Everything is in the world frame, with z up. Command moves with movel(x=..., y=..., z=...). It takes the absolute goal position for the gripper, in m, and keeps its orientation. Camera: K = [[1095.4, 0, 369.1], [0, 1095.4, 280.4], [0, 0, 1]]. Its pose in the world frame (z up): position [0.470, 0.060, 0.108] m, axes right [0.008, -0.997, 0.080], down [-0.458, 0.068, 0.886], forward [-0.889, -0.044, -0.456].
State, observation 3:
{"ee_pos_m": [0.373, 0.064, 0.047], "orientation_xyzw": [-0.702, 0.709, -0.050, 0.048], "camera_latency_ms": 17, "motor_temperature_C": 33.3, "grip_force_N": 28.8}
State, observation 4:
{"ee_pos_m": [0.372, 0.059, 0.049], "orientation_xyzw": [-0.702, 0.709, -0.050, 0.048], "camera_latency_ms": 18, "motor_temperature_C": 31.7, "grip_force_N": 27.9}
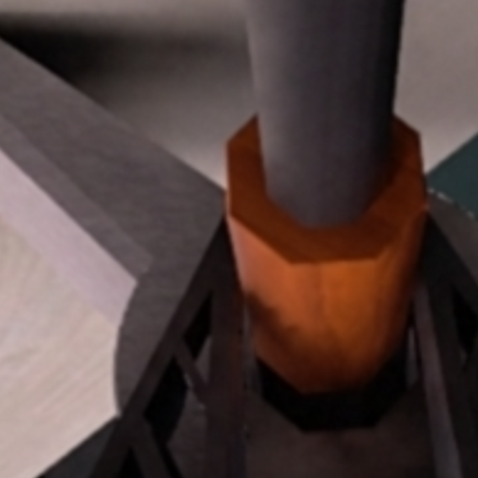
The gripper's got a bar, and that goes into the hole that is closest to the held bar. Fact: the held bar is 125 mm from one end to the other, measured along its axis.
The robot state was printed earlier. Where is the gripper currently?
[0.372, 0.059, 0.049]
